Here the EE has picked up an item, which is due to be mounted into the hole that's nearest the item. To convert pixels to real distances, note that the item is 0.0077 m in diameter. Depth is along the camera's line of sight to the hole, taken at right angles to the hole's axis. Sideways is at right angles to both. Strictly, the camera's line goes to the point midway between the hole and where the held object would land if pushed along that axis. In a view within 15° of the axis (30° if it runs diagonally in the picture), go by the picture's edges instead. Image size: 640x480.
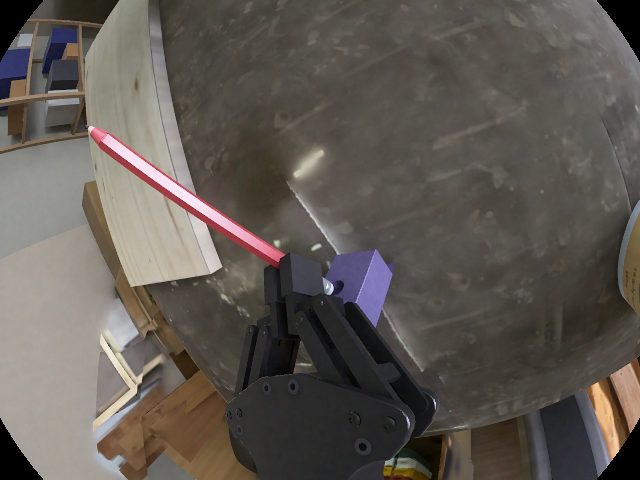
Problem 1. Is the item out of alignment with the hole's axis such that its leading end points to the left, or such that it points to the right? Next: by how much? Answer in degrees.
right, 13°
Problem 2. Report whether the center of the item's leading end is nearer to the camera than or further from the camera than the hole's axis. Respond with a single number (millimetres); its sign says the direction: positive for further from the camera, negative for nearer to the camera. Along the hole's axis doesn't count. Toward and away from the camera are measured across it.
-7.7
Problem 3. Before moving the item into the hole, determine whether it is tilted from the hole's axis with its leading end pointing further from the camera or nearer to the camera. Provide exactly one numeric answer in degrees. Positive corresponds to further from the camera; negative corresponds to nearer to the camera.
2
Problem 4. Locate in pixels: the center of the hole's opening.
(335, 288)
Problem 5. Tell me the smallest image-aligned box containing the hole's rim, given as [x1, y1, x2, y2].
[327, 280, 344, 295]
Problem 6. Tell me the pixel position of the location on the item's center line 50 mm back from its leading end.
(244, 238)
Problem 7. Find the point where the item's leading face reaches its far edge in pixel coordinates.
(326, 287)
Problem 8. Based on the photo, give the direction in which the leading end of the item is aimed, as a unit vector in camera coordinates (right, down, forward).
[0.70, 0.51, 0.50]
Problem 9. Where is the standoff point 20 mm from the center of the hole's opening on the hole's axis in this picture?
(314, 264)
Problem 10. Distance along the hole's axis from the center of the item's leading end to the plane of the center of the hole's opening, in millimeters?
7.4 mm
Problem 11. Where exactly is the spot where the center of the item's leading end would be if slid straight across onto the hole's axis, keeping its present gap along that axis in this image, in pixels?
(328, 279)
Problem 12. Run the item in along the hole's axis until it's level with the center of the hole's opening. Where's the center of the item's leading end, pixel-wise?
(337, 299)
